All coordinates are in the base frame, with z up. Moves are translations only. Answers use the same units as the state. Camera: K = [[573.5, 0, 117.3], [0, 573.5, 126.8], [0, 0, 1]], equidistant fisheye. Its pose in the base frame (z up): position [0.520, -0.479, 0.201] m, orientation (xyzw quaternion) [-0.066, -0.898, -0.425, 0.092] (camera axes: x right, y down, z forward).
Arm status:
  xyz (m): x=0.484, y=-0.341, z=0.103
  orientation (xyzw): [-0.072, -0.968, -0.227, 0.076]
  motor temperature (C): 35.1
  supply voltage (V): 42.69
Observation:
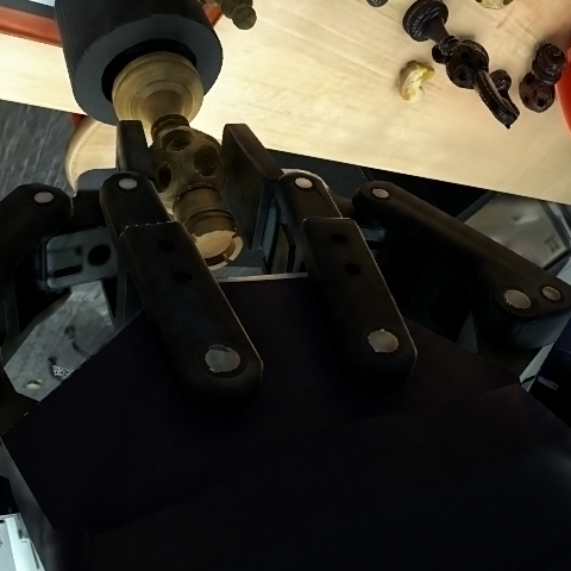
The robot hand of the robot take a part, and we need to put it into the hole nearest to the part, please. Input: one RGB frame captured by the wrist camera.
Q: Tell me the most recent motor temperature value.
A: 35.1 C
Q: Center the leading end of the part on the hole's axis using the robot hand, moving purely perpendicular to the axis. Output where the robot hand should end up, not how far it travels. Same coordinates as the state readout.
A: x=0.484, y=-0.341, z=0.103
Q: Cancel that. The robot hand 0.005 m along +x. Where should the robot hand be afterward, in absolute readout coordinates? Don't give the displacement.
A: x=0.489, y=-0.341, z=0.103
